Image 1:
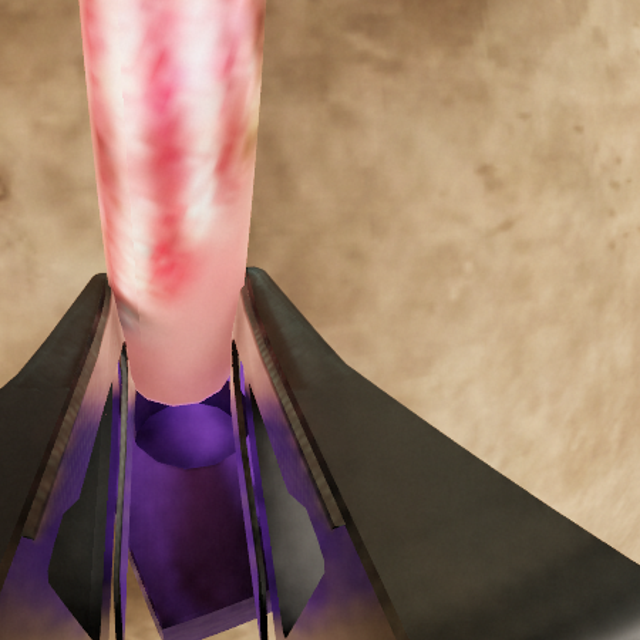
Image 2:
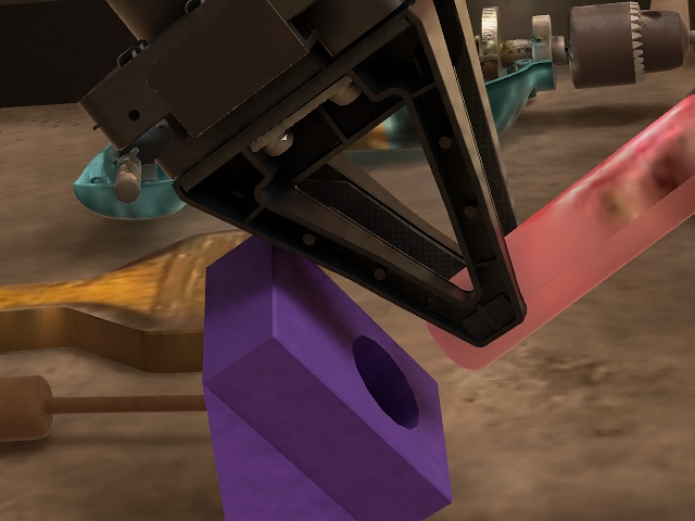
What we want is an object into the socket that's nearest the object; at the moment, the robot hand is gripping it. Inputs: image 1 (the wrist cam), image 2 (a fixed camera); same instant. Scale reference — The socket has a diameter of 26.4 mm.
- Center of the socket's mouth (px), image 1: (190, 416)
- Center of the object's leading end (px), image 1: (177, 364)
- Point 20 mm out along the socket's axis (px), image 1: (189, 358)
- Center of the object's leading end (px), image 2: (447, 338)
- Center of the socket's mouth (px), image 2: (386, 381)
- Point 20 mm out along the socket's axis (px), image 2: (452, 339)
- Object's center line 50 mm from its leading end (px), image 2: (611, 215)
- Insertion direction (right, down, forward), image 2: [-0.78, 0.53, 0.34]
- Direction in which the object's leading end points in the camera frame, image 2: [-0.73, 0.58, 0.36]
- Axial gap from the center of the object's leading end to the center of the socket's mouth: 18.3 mm
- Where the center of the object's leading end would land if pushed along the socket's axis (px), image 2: (387, 377)
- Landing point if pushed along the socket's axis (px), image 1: (179, 417)
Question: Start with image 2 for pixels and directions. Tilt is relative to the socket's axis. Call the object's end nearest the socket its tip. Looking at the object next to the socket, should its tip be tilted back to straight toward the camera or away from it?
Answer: Its tip should be tilted back toward the camera.
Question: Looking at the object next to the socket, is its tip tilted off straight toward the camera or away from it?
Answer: Its tip is tilted off away from the camera.
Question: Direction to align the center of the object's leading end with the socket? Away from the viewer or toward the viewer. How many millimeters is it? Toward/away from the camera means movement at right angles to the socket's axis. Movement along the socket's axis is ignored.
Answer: Toward, 2.2 mm
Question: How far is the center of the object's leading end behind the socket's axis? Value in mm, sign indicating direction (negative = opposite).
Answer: 2.2
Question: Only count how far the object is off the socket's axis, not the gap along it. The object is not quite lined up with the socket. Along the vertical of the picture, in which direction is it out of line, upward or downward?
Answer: Upward
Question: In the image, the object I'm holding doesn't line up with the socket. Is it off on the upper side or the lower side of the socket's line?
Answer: upper
